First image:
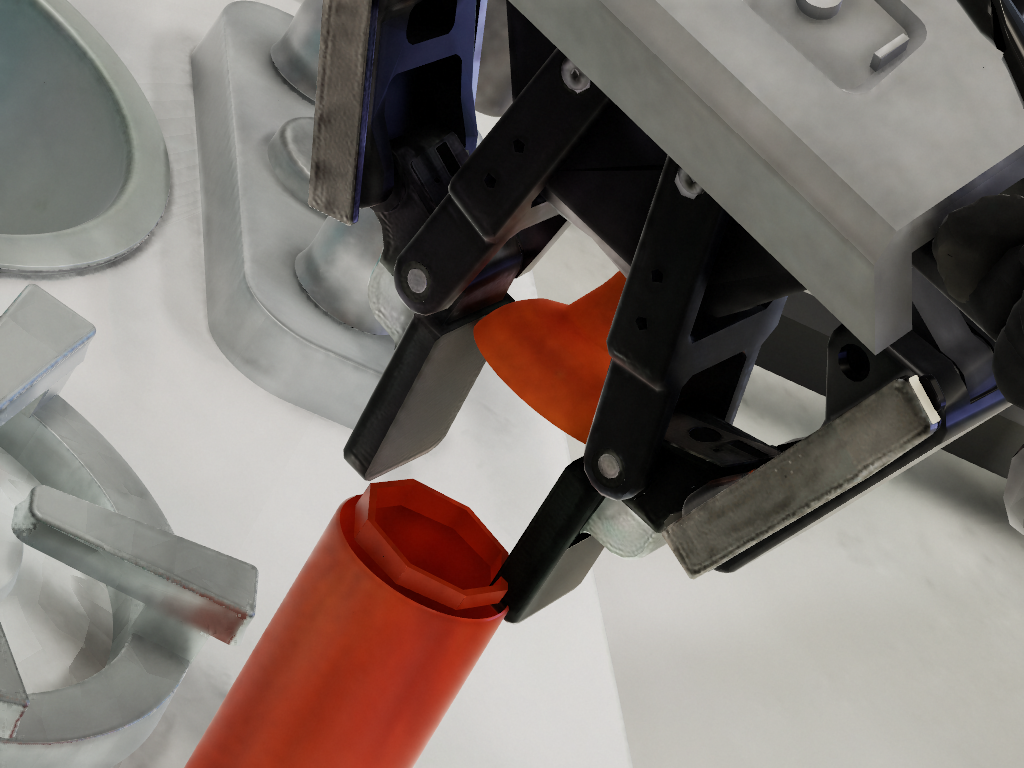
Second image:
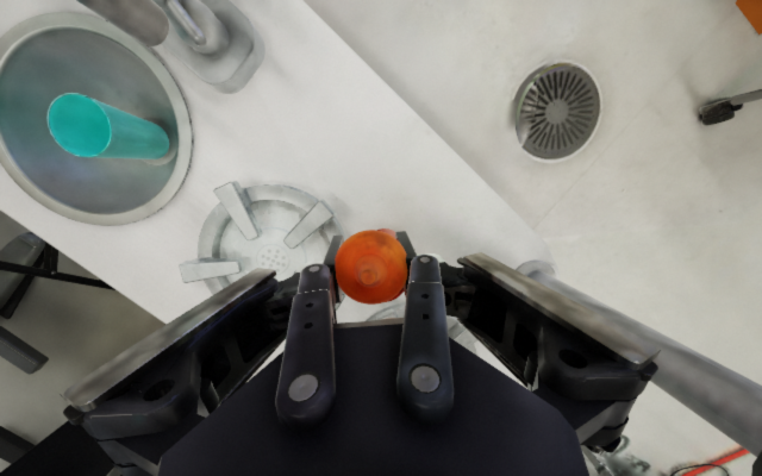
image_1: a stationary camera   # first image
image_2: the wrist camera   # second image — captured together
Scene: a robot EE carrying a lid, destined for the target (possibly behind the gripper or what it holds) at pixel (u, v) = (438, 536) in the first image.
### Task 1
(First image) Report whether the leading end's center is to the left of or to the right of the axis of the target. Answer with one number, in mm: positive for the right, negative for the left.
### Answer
1.7
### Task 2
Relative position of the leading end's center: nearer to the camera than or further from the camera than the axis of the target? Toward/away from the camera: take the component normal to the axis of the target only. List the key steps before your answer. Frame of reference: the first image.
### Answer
The first image: leading end at [553, 390], target at [438, 536]
The second image: leading end at [371, 266], target at [380, 279]
Let g be the gap along the axis, d the offset away from the first image's camera, and s the offset to the right in the first image
s ≈ 1.7 mm
In the first image it looks 31.8 mm out along the axis: 0.87 g + 0.48 d = 31.8
In the second image it looks -6.3 mm out along the axis: 0.35 g - 0.89 d - 0.3 s = -6.3
Solving: g = 27.1 mm, d = 17.2 mm
So: further
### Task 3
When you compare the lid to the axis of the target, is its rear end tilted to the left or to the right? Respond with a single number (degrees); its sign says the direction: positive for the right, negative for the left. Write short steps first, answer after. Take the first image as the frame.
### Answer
Leading end at [553, 390]
10 mm back along its center line: [589, 348]
If it were straight, that would be at [584, 347]
The difference has a component of 4.5 px to the right
At about 5.85 px/mm, that's 4.5 / 5.85 = 0.8 mm
Its rear end leans asin(0.8 / 10) = 5° that way, so its leading end points to the left
So: 5
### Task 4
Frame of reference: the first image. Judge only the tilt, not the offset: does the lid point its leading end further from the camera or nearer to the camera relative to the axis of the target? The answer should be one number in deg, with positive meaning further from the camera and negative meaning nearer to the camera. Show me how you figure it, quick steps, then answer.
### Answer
Leading end at [553, 390]
10 mm back along its center line: [589, 348]
If it were straight, that would be at [584, 347]
The difference has a component of 3.8 px further from the camera
At about 2.49 px/mm, that's 3.8 / 2.49 = 1.5 mm
Its rear end leans asin(1.5 / 10) = 9° that way, so its leading end points nearer to the camera
So: -9
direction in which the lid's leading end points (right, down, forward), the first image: [-0.61, 0.73, 0.30]
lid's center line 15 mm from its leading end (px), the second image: [371, 271]
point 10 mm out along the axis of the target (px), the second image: [381, 285]
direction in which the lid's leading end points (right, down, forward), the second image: [-0.04, -0.02, 1.00]
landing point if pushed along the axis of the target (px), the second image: [371, 253]
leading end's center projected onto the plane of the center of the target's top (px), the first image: [474, 503]
